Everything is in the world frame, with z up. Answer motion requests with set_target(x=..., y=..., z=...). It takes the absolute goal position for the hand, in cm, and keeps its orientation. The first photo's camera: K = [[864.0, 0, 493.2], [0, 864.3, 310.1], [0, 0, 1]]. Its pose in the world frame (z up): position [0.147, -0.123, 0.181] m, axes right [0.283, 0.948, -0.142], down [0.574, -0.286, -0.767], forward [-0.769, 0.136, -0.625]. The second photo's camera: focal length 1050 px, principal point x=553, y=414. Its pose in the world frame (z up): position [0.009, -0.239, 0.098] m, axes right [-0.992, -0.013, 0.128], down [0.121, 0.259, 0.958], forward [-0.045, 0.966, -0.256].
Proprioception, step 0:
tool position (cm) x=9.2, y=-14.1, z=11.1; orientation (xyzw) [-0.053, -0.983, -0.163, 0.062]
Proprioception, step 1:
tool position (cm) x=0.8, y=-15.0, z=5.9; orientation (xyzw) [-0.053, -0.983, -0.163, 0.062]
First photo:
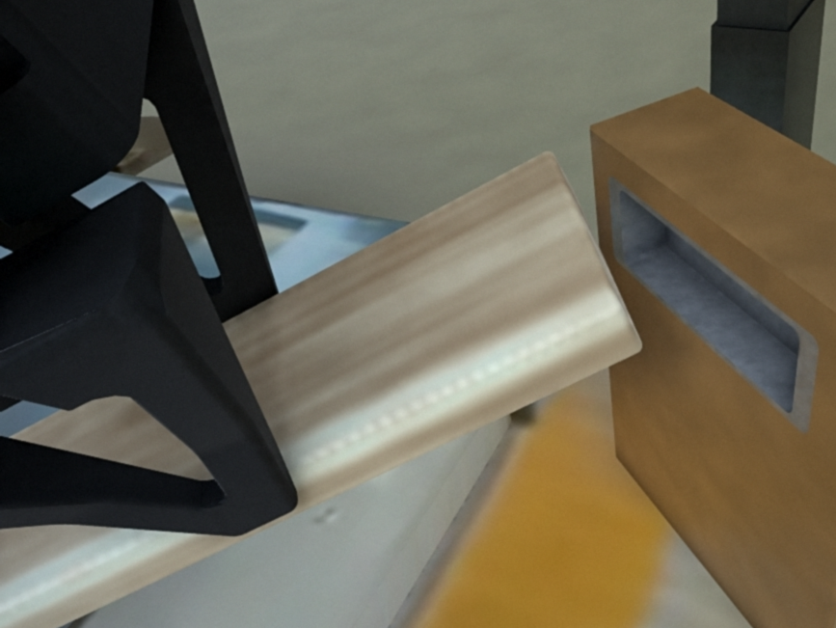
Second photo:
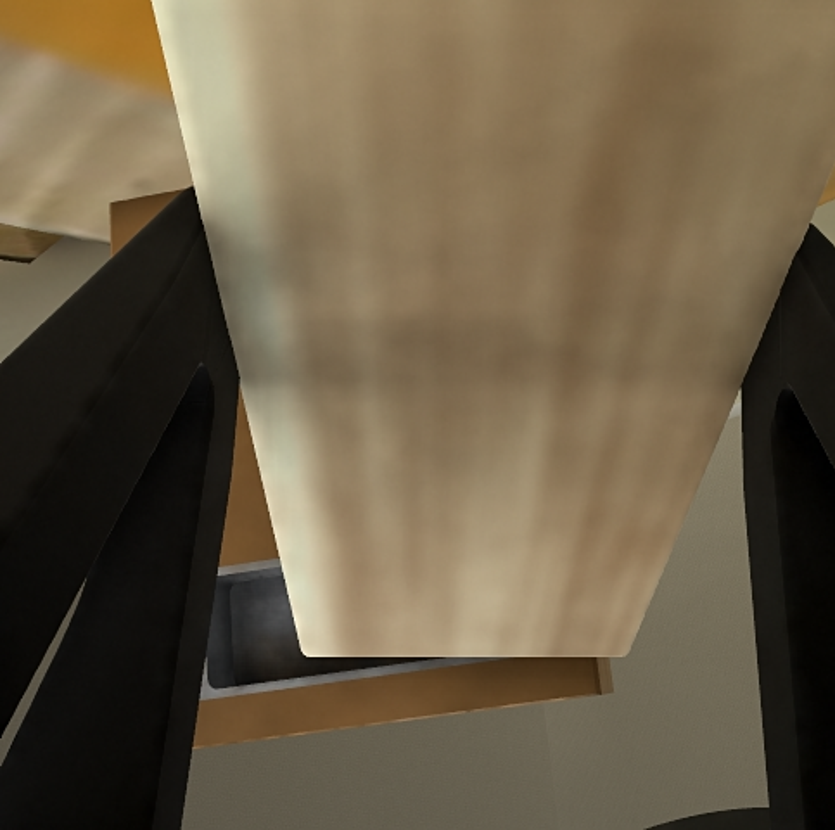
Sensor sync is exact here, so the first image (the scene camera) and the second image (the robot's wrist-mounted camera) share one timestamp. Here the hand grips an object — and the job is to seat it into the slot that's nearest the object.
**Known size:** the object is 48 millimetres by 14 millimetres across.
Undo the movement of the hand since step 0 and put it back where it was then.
set_target(x=9.2, y=-14.1, z=11.1)

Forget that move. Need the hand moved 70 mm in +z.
set_target(x=0.8, y=-15.0, z=12.9)

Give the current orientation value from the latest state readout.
[-0.053, -0.983, -0.163, 0.062]
